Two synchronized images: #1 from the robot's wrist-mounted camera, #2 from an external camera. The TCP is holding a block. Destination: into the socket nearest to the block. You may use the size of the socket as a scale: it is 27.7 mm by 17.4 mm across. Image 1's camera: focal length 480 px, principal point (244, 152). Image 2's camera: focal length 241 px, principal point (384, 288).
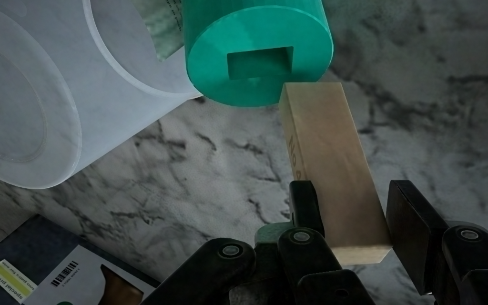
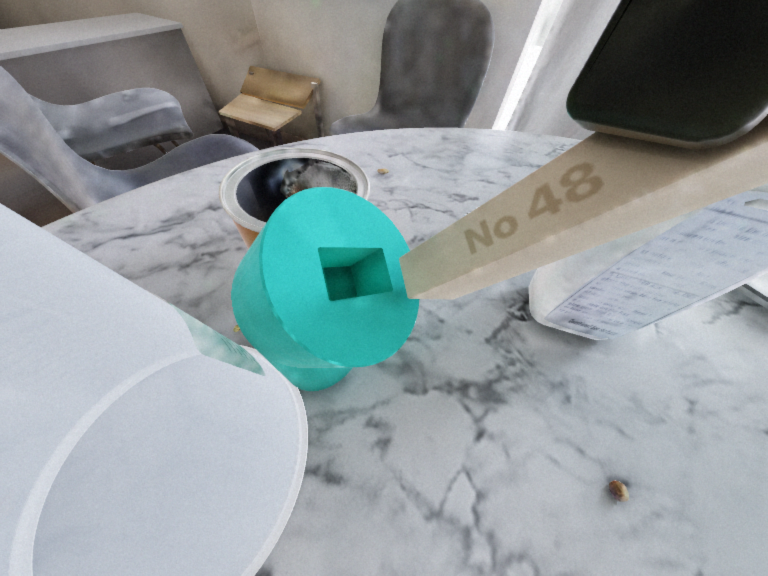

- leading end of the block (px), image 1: (308, 93)
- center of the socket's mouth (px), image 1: (260, 63)
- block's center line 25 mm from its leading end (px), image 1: (321, 139)
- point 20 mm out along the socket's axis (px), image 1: (266, 101)
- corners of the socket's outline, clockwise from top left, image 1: (226, 53), (293, 46), (291, 73), (229, 80)
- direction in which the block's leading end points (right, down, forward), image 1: [-0.12, -0.80, 0.59]
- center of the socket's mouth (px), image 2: (359, 271)
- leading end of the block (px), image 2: (426, 280)
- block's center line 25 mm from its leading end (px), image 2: (492, 248)
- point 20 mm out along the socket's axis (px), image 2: (399, 250)
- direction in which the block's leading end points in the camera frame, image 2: [-0.62, 0.34, 0.71]
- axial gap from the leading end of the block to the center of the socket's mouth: 12.2 mm
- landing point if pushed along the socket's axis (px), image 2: (403, 288)
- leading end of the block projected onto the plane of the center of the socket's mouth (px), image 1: (303, 71)
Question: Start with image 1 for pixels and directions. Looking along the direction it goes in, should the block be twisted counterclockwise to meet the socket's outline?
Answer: Yes.
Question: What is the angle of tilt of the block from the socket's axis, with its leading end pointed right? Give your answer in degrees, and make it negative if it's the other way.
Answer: -1.1
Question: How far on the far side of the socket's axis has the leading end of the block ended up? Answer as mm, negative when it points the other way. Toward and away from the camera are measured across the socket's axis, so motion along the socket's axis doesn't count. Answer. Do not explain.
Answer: 11.5
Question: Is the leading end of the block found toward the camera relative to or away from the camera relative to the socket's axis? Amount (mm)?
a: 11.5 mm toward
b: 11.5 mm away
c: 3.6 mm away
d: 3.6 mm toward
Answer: b
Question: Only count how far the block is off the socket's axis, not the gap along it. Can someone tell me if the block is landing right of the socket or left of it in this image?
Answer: It's landing right of it.
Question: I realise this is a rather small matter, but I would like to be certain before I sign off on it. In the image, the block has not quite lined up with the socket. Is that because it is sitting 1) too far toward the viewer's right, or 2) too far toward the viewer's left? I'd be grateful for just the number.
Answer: 1
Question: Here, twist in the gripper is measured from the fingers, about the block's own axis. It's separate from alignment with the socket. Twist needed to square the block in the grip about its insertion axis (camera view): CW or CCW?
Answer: CCW
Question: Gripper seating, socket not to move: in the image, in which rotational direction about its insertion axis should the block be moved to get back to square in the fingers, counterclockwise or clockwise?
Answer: Counterclockwise
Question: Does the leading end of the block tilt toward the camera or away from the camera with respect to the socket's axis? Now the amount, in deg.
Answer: 5.5° away
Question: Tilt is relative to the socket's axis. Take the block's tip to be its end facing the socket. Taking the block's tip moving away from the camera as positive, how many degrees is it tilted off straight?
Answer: 5.5°
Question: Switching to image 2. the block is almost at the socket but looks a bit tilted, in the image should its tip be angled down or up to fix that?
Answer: its tip should be angled up.
